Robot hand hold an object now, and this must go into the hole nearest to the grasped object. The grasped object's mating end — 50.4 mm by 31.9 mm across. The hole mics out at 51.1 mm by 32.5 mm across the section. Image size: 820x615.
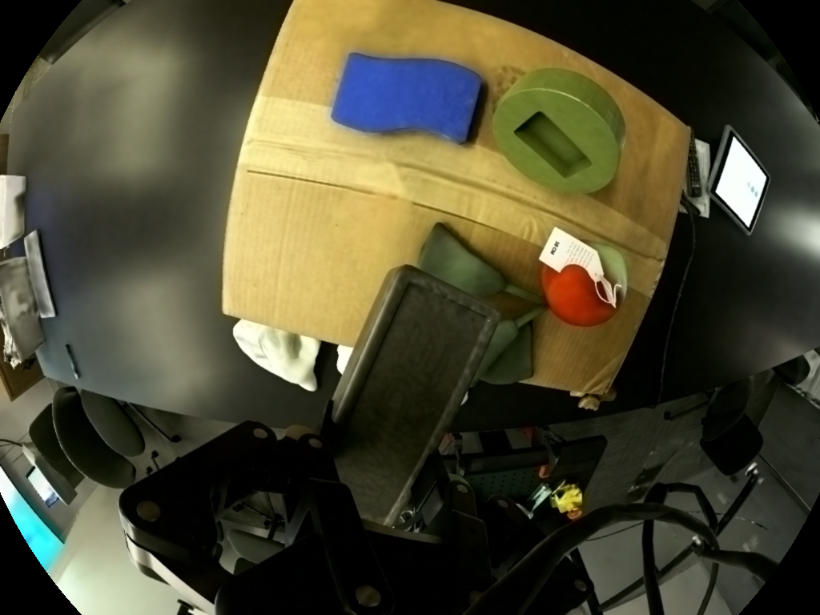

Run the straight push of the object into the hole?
Not yet. Tilt the object's rear end 7 deg left and 8 deg toward the camera, pivoting on its leading end. Move the object 15 mm right and 19 mm away from the camera. Then push it straight in.
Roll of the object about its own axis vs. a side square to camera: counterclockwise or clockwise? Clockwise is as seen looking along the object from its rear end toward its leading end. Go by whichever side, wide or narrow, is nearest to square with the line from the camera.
clockwise
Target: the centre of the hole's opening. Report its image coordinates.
(553, 146)
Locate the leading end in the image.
(446, 286)
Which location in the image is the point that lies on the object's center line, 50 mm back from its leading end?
(401, 387)
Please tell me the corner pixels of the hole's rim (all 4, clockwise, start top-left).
(512, 132), (539, 109), (595, 164), (564, 179)
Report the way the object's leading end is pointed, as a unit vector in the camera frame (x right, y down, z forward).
[0.40, -0.92, 0.02]
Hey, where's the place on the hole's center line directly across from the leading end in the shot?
(468, 309)
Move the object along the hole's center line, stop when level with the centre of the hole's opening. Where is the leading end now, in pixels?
(542, 117)
